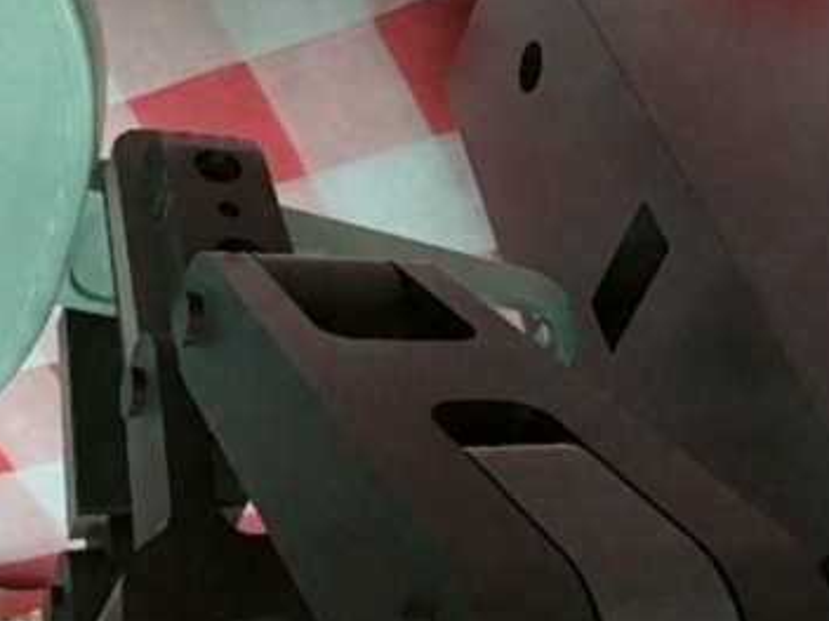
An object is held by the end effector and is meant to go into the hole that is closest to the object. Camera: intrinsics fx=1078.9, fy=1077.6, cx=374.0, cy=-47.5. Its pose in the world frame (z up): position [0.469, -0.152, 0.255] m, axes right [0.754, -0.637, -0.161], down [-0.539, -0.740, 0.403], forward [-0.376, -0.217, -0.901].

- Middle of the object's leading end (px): (567, 345)
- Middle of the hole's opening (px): (627, 276)
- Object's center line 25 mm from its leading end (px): (418, 309)
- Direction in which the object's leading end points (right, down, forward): [0.94, 0.28, 0.18]
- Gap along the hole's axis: 10 mm
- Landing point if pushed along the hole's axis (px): (625, 350)

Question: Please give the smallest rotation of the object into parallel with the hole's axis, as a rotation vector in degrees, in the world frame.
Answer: [6, 3, 3]

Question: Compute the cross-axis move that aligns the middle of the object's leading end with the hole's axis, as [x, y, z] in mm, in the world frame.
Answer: [5.4, 6.5, -7.7]

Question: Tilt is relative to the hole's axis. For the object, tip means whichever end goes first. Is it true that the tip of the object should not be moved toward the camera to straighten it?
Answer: Yes

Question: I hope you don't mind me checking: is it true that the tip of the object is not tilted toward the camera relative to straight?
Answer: No

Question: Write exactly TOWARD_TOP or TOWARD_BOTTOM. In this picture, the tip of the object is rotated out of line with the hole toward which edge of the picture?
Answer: TOWARD_BOTTOM

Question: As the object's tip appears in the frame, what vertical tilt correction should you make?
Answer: Tip tilted up
